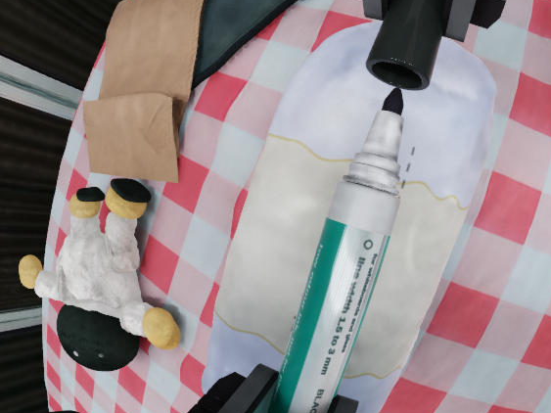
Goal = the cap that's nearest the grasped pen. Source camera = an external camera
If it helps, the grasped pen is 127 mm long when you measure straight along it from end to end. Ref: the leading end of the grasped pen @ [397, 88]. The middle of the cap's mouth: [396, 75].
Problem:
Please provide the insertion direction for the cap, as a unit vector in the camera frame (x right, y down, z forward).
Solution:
[0.34, -0.94, 0.09]
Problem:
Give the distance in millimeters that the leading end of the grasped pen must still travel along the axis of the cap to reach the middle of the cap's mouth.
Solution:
1.5 mm
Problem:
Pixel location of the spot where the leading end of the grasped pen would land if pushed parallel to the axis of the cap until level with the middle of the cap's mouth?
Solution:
[399, 83]
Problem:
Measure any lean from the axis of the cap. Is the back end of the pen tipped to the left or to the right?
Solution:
right
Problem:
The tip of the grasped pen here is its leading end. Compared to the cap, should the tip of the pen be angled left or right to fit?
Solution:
Right.
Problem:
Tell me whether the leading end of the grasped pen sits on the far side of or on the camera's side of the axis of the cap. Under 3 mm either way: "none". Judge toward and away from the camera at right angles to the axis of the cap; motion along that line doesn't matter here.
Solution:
far side
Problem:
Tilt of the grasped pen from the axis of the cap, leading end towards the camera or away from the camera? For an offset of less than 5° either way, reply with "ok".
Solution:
ok
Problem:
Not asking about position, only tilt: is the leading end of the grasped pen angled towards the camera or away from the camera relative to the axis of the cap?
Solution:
away
